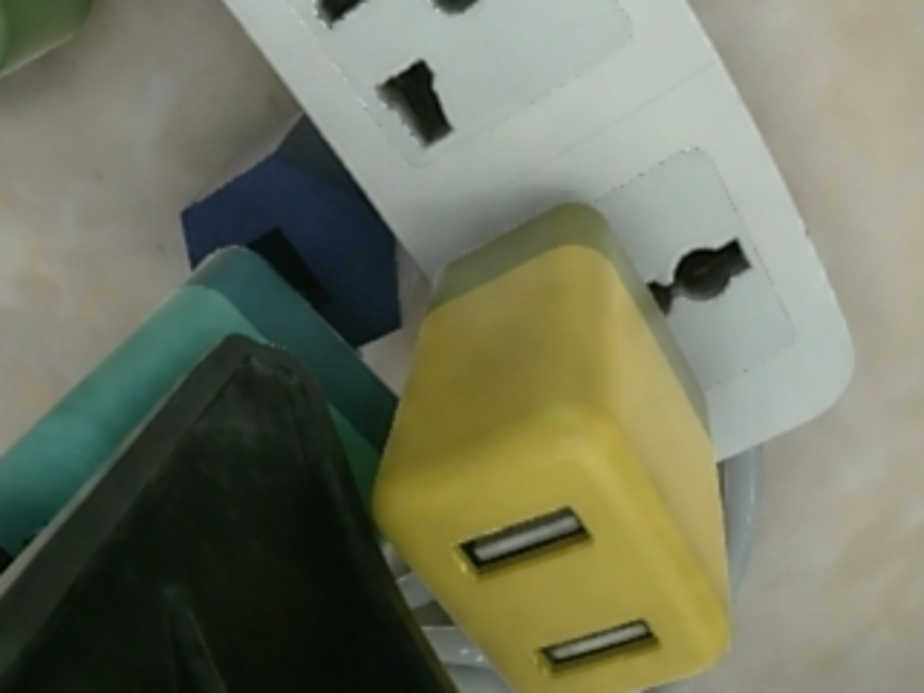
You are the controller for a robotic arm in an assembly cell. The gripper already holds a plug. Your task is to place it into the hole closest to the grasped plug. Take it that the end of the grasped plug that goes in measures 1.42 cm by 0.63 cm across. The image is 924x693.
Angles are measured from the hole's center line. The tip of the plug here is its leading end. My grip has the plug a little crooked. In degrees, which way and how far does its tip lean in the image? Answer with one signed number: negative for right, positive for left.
-5°
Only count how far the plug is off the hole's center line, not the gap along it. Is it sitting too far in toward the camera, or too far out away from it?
Too far out away from it
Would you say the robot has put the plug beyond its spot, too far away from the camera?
Yes
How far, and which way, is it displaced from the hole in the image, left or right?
9 mm right
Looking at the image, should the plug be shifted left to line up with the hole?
Yes
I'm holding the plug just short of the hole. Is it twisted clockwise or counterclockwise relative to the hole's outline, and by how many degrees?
Counterclockwise, 12 degrees.
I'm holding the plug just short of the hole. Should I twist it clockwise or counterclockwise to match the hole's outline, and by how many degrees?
Clockwise, 12 degrees.
